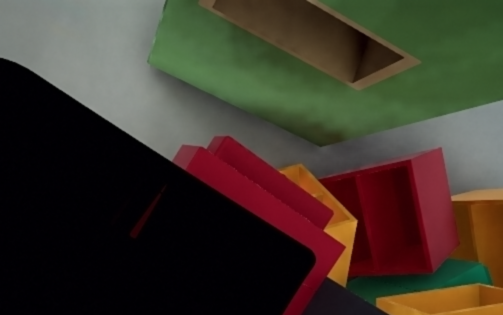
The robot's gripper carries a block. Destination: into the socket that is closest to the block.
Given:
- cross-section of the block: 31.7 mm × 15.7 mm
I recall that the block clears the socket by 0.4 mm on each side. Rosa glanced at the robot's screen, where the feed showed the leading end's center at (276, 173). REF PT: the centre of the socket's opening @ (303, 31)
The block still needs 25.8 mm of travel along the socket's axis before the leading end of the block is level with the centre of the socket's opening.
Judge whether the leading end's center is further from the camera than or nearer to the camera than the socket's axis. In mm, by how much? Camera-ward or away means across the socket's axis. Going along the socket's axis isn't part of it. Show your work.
Leading end at (276, 173), socket at (303, 31)
Gap along the axis ≈ 25.8 mm
Pushed straight in, it lands at (326, 40)
Its miss has a component of 1.3 px further from the camera
Scale that way ≈ 2.97 px/mm
Offset = 1.3 / 2.97 = 0.4 mm
Answer: Further, 0.4 mm
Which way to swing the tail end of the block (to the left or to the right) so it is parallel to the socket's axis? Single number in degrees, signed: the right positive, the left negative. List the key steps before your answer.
Leading end at (276, 173)
10 mm back along its center line: (245, 220)
If it were straight, that would be at (256, 225)
The difference has a component of 11.5 px to the left
At about 5.53 px/mm, that's 11.5 / 5.53 = 2.1 mm
Its tail end leans asin(2.1 / 10) = 12° that way, so its leading end points to the right
Answer: +12
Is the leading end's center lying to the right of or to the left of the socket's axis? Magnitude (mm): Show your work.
Leading end at (276, 173), socket at (303, 31)
Gap along the axis ≈ 25.8 mm
Pushed straight in, it lands at (326, 40)
Its miss has a component of 24.6 px to the right
Scale that way ≈ 5.53 px/mm
Offset = 24.6 / 5.53 = 4.4 mm
Answer: Right, 4.4 mm
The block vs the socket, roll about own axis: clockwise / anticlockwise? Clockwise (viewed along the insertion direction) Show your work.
Across its leading end, its midline runs from (221, 133) to (325, 208)
Matched to the socket, that would run from (219, 133) to (327, 209)
So it's rolled about 4° clockwise
Answer: Clockwise
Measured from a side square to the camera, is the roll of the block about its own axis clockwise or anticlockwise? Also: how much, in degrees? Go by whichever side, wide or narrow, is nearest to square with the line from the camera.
Clockwise, 22 degrees
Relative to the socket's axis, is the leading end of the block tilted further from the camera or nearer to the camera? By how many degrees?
Nearer, 4 degrees
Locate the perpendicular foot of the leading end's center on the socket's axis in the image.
(253, 164)
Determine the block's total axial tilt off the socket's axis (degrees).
13 degrees
